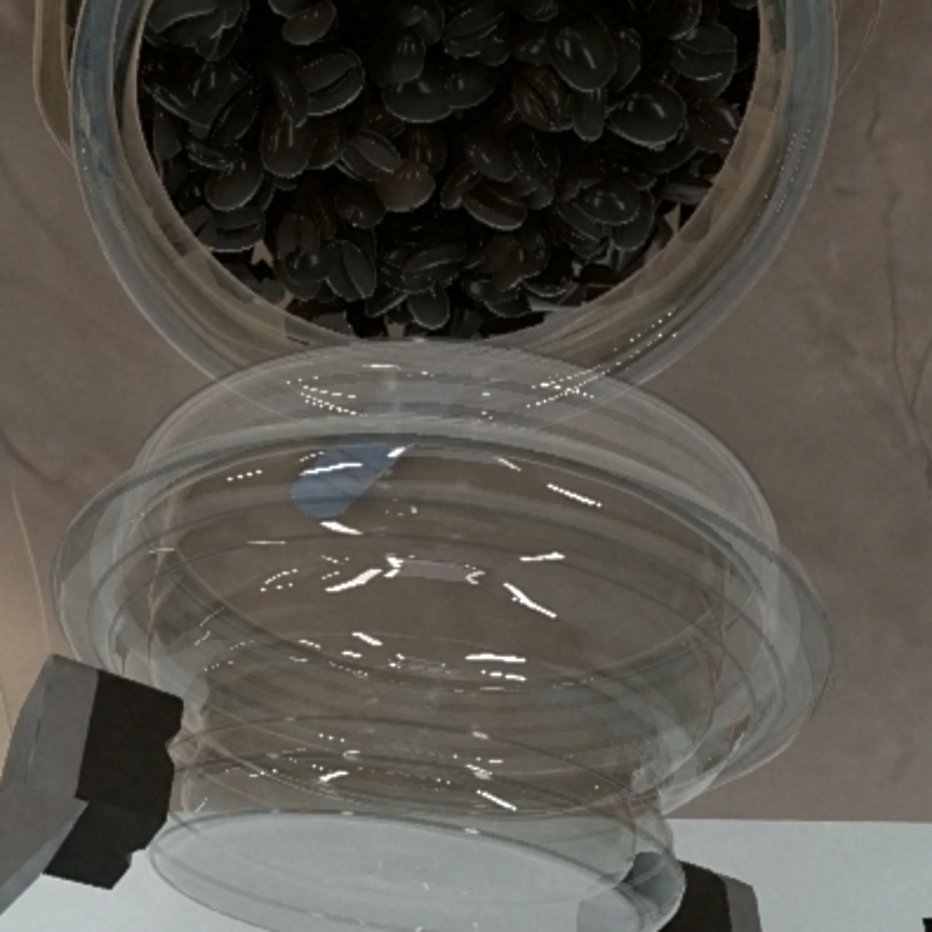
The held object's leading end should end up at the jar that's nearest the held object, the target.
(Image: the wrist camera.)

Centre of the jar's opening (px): (439, 184)
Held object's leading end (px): (441, 549)
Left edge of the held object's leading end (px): (140, 526)
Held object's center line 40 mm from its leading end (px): (402, 841)
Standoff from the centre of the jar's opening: 41 mm
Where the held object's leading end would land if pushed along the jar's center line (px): (439, 332)
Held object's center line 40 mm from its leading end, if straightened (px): (443, 824)
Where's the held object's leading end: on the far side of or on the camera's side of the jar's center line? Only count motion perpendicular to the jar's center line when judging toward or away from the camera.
Far side
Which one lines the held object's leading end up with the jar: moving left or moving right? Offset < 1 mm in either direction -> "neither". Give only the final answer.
neither
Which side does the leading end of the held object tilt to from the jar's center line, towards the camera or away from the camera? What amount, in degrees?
Towards, 8°
